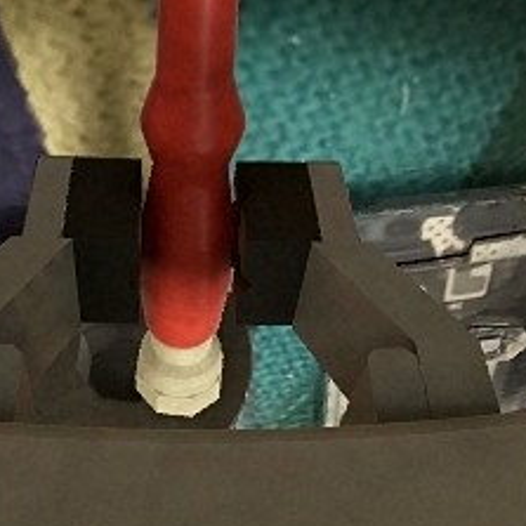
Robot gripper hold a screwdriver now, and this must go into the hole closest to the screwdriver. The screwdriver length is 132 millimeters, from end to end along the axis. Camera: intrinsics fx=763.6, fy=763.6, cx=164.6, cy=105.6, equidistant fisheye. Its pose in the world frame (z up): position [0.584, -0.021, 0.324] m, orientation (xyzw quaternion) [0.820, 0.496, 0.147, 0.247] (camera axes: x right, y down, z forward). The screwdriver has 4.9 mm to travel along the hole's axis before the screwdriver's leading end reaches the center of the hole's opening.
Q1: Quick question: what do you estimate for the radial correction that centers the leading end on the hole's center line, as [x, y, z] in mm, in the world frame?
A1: [-6.9, -8.1, -5.8]
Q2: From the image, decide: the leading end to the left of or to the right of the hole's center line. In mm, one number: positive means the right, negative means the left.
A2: 10
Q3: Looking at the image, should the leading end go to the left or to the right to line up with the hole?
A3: Left
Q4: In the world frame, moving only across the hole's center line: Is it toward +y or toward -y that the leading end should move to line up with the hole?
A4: -y
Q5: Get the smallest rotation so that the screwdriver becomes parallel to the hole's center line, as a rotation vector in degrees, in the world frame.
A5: [10, 18, 2]
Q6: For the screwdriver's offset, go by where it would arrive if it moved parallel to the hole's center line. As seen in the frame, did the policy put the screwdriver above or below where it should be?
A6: Below
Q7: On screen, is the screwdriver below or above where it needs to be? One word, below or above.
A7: below
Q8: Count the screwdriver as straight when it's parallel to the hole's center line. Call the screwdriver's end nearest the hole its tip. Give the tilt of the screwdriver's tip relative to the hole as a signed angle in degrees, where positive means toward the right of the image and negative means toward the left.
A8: -2°
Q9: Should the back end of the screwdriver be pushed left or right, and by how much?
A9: Left, 2°
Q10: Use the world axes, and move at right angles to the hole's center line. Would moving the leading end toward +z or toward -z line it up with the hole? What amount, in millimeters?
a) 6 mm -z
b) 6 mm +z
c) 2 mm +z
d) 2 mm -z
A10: a
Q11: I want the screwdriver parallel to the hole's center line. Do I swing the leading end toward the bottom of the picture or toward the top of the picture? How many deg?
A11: Up, 20°
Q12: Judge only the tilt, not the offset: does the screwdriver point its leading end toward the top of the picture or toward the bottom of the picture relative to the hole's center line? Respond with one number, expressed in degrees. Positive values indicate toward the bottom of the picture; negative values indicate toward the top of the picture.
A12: 20
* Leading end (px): (179, 382)
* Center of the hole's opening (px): (124, 355)
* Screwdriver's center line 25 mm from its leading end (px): (183, 296)
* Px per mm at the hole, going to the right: 5.2
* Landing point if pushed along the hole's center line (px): (178, 387)
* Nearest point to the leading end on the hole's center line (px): (122, 349)
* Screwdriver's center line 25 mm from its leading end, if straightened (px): (179, 346)
